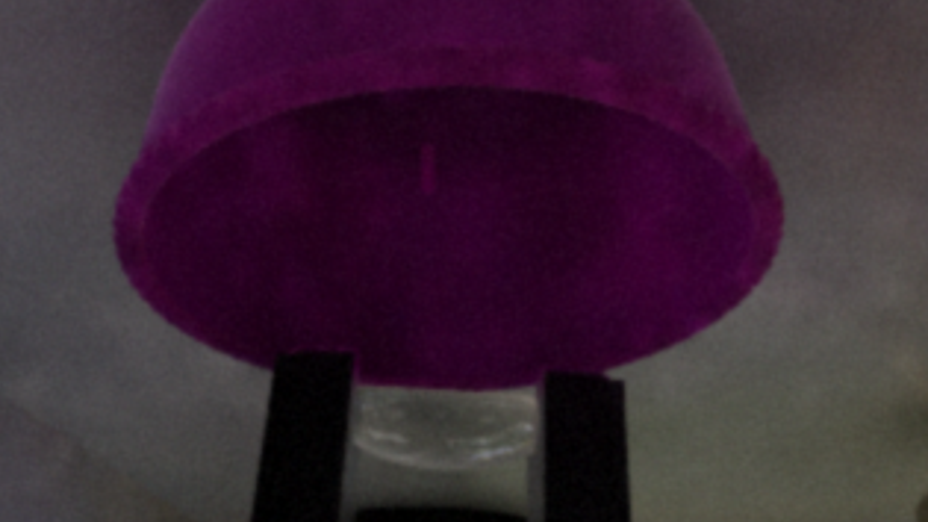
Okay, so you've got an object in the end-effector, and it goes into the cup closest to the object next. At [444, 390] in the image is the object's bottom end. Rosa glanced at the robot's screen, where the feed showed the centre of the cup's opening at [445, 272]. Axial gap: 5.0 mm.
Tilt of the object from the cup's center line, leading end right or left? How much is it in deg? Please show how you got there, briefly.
Leading end at [444, 390]
10 mm back along its center line: [439, 495]
If it were straight, that would be at [447, 492]
The difference has a component of 7.8 px left
At about 10.44 px/mm, that's 7.8 / 10.44 = 0.7 mm
Its tail end leans asin(0.7 / 10) = 4° that way, so its leading end points right
Answer: 4 degrees right
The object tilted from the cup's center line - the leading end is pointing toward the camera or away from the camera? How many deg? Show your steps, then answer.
If it were straight, the object would be seen about 68° from end-on
It's seen about 90° from end-on
Its tail end leans 90 - 68 = 22° away from the camera, so its leading end points toward the camera
Answer: 22 degrees toward
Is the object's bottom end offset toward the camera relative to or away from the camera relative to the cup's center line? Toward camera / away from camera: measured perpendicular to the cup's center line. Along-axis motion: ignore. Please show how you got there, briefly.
Leading end at [444, 390], cup at [445, 272]
Gap along the axis ≈ 5.0 mm
Pushed straight in, it lands at [443, 343]
Its miss has a component of 70.5 px away from the camera
Scale that way ≈ 4.58 px/mm
Offset = 70.5 / 4.58 = 15.4 mm
Answer: Away
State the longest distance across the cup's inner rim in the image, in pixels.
614
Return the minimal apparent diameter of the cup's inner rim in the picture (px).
296
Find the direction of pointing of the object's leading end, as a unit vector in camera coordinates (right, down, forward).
[0.06, -0.97, 0.25]
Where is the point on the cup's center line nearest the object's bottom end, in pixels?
[447, 323]
